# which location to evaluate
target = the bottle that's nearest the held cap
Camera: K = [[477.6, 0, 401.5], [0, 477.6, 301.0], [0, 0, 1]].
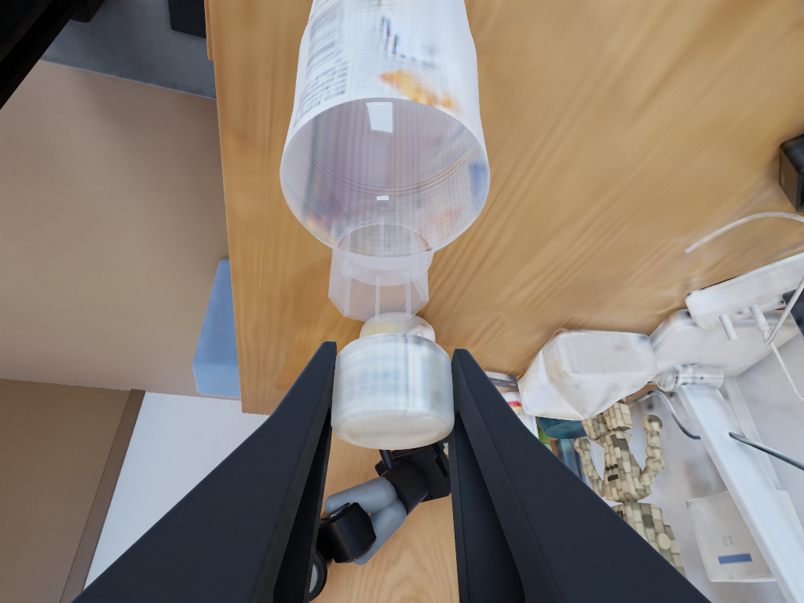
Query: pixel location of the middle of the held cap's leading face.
(392, 358)

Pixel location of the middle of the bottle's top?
(378, 299)

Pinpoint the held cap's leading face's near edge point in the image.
(393, 330)

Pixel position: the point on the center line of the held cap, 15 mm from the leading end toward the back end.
(392, 414)

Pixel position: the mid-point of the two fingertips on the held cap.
(394, 361)

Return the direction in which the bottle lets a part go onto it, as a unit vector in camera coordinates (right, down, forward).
[0.00, -0.83, 0.56]

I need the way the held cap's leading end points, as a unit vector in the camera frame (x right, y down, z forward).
[-0.02, -0.82, 0.57]

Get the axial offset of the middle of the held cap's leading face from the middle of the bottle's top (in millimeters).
8.8 mm

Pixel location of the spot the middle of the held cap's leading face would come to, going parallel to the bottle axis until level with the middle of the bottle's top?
(392, 328)

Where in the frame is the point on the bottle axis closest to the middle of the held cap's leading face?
(377, 330)

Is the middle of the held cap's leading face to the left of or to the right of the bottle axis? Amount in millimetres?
right, 3.7 mm

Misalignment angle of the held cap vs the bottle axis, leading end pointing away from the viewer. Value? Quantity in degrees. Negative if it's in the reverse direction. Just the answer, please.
1

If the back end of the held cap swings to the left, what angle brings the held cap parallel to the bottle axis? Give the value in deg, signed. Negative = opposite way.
1

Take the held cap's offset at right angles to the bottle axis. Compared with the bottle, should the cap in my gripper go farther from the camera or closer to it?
It should go closer to the camera.

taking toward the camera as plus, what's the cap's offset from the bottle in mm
-13.7 mm

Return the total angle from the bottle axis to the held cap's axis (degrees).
1°
